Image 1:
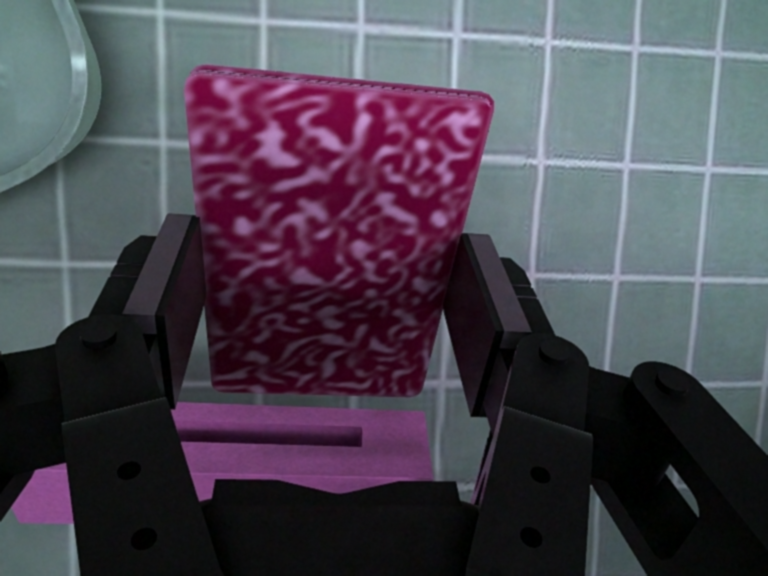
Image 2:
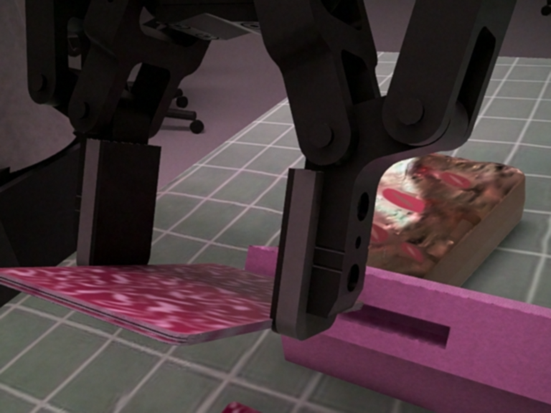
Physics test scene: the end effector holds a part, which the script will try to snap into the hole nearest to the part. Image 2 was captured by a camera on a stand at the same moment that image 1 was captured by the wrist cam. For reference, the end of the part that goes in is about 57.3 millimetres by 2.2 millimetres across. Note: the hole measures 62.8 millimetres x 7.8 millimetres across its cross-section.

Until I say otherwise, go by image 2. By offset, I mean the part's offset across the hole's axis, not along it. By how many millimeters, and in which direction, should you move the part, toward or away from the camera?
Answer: 11.5 mm toward the camera
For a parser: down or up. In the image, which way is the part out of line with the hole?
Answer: up
